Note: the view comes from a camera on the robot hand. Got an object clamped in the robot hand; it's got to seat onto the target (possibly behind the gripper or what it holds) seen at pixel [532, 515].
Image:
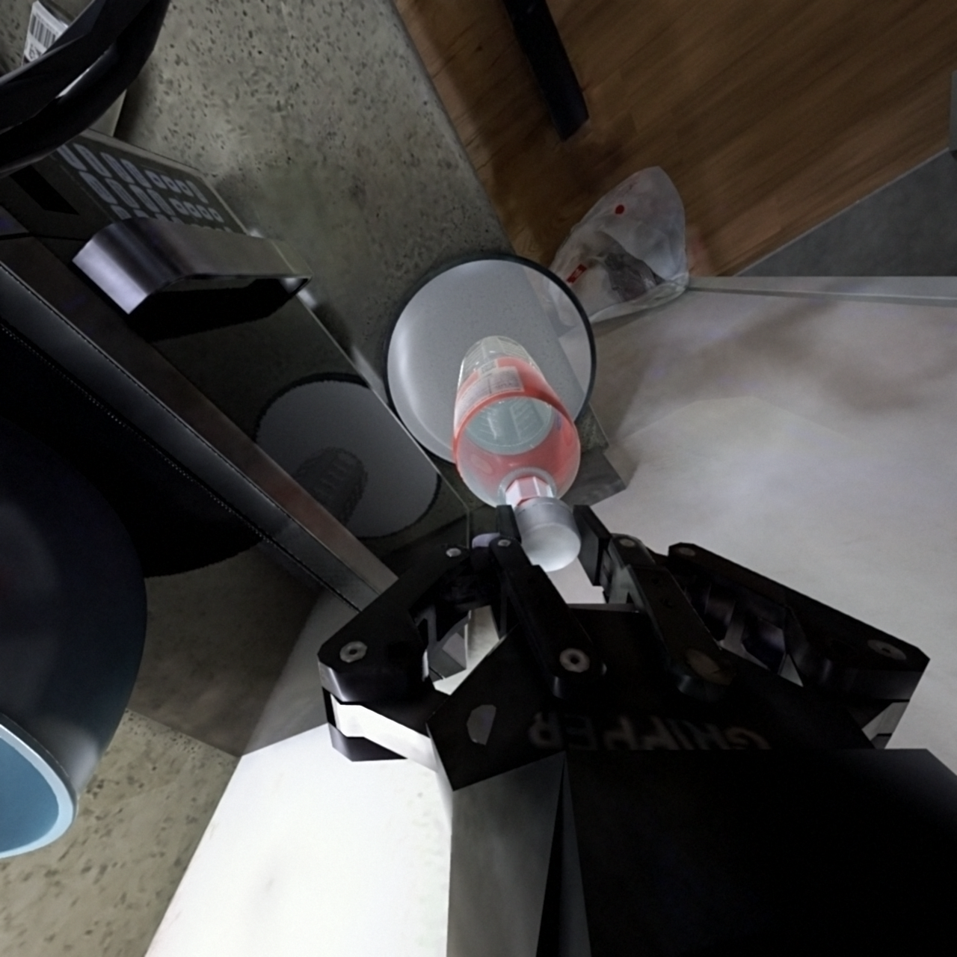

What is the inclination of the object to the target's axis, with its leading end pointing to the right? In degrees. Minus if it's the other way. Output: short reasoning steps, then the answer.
Leading end at (540, 521)
20 mm back along its center line: (548, 550)
If it were straight, that would be at (548, 548)
The difference has a component of 0.1 px to the right
At about 2.25 px/mm, that's 0.1 / 2.25 = 0.0 mm
Its back end leans asin(0.0 / 20) = 0° that way
So: 0

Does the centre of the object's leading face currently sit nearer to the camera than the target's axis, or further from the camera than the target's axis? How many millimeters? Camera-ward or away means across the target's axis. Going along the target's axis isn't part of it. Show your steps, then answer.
Leading end at (540, 521), target at (532, 515)
Gap along the axis ≈ 3.5 mm
Pushed straight on, it lands at (539, 517)
Its miss has a component of 3.5 px further from the camera
Scale that way ≈ 1.57 px/mm
Offset = 3.5 / 1.57 = 2.2 mm
So: further, 2.2 mm

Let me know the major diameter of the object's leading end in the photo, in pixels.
63 px

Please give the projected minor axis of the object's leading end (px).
47 px

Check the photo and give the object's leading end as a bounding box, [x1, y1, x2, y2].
[509, 496, 572, 544]

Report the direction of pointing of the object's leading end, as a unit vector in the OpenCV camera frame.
[-0.02, -0.54, 0.84]

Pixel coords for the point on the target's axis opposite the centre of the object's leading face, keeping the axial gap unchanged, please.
(533, 519)
